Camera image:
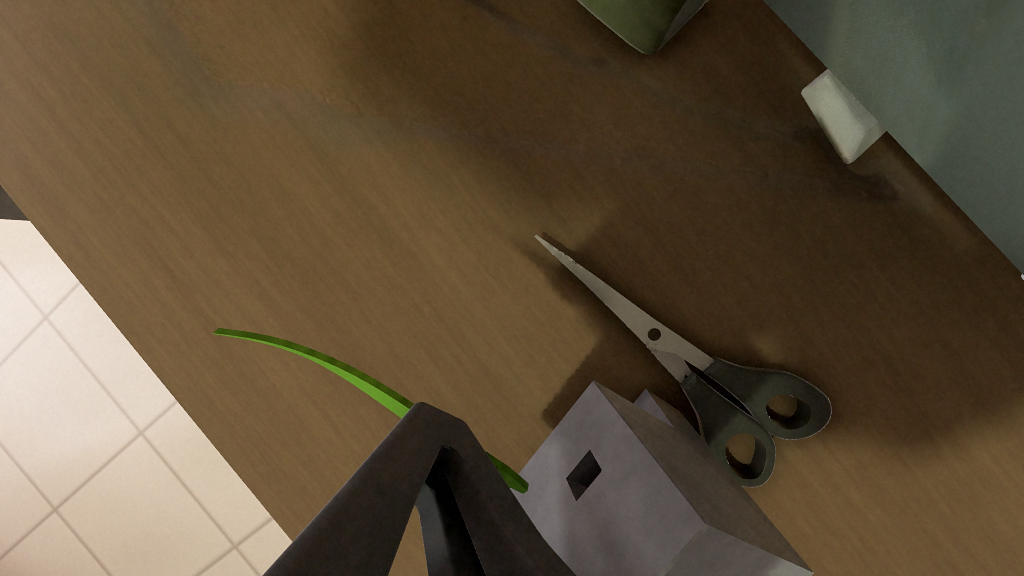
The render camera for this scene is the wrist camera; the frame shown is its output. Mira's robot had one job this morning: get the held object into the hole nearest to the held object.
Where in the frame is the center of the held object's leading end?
(526, 488)

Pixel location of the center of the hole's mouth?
(583, 474)

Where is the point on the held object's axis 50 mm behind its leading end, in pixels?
(358, 383)

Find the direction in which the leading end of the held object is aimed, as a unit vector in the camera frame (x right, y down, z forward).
[0.82, 0.57, 0.09]

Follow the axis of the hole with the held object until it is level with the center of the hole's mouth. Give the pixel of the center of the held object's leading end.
(574, 507)

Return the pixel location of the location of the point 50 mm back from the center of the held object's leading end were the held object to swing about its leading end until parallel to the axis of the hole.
(338, 415)

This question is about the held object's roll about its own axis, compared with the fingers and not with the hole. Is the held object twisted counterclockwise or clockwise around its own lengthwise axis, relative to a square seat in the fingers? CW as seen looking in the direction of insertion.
Clockwise

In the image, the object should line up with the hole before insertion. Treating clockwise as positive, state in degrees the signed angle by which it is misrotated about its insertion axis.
+24°

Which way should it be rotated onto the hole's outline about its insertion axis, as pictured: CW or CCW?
CCW

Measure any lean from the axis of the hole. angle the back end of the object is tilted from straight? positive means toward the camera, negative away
-14°

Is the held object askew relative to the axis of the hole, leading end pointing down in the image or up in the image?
Down

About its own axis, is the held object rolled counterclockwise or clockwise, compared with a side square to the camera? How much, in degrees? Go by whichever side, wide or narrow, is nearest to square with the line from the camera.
Counterclockwise, 34°

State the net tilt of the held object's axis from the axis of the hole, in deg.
16°
